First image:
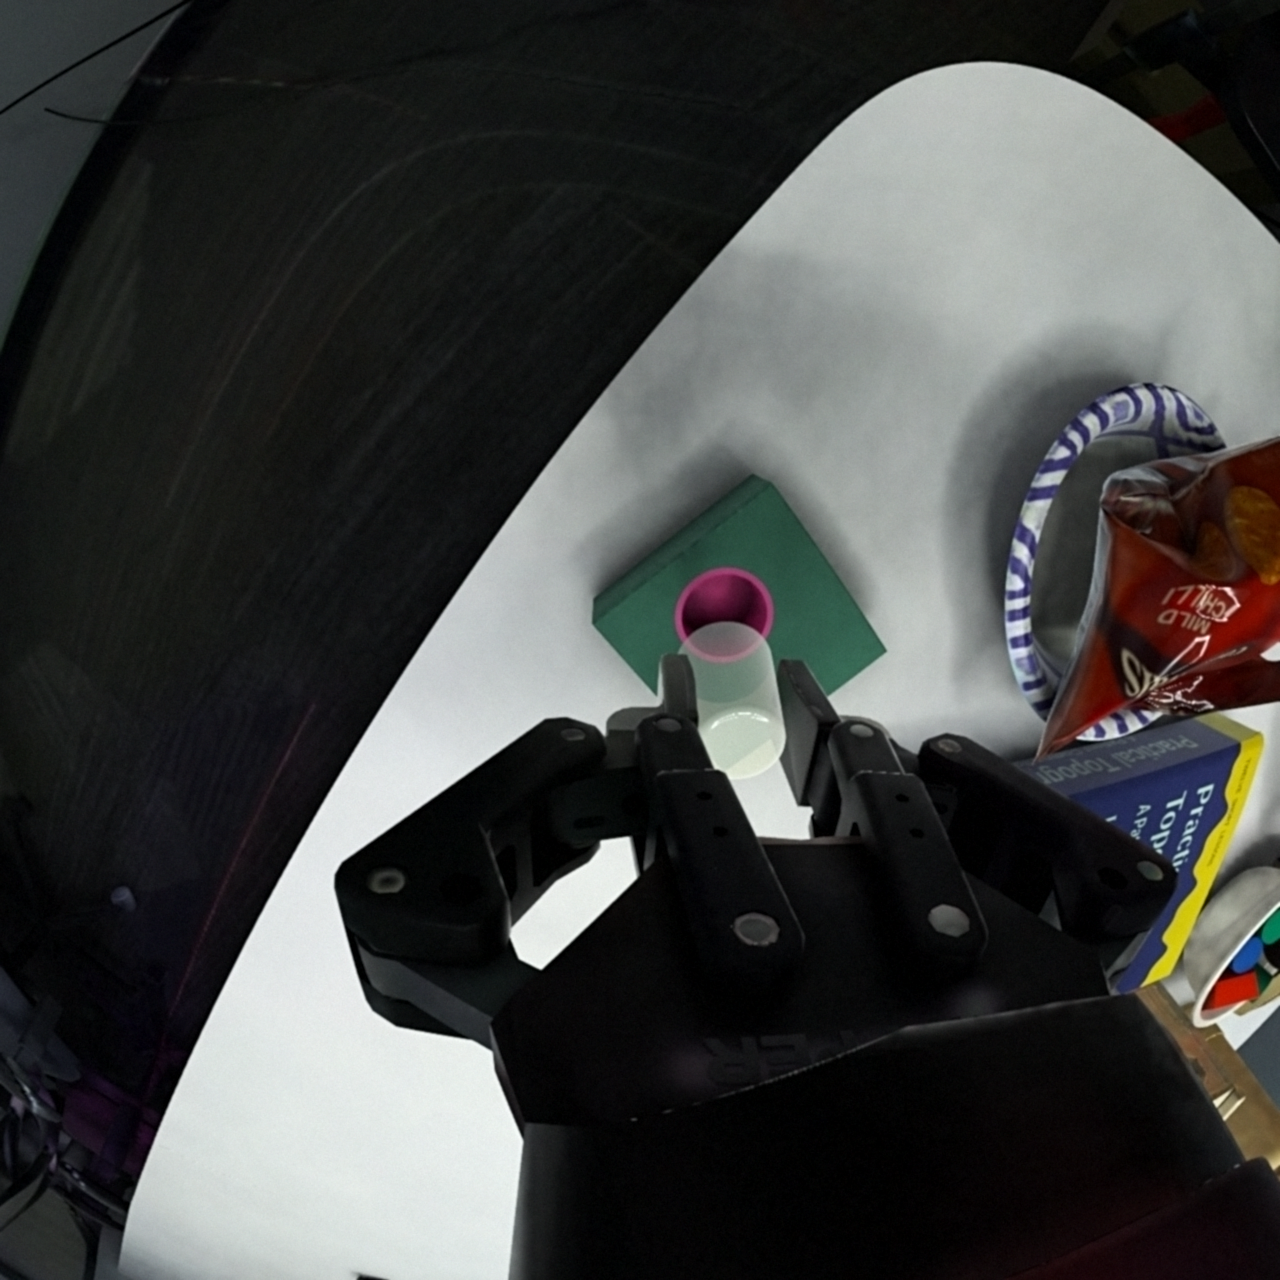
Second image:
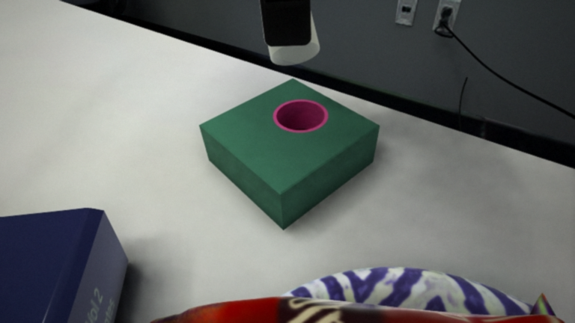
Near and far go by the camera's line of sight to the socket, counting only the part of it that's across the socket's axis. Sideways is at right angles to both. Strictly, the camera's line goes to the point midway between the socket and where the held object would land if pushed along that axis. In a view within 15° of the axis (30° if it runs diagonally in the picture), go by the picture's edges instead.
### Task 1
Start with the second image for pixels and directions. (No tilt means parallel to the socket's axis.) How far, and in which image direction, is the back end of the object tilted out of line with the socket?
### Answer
11° to the left
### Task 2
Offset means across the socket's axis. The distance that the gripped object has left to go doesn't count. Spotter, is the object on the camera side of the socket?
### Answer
No
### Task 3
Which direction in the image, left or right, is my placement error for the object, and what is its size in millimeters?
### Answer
Left, 2.3 mm
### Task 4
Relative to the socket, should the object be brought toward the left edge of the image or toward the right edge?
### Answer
It should be brought toward the right edge.
